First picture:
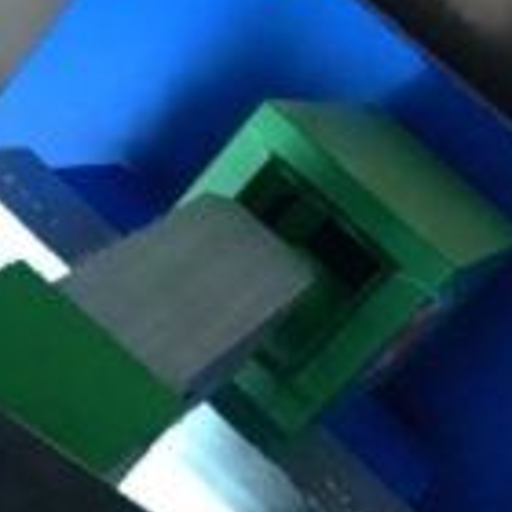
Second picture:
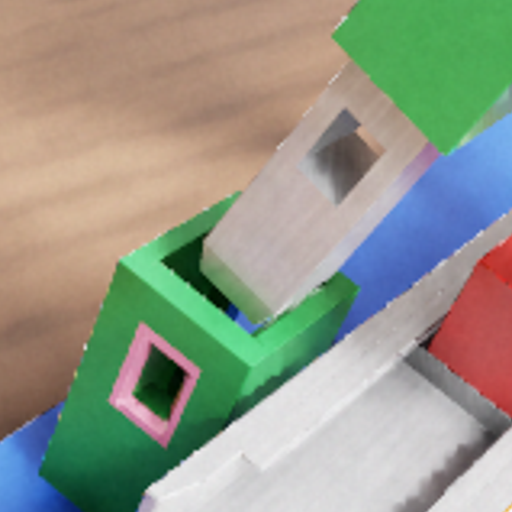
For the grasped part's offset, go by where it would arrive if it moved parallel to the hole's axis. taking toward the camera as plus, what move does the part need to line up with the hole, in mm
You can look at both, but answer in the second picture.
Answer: -3.3 mm
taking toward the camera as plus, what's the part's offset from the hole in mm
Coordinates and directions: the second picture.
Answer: +3.3 mm
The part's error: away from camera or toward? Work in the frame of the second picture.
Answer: Toward the camera.
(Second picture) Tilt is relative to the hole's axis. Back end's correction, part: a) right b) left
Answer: b
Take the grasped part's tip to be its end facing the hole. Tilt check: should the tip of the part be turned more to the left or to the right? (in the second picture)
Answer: right
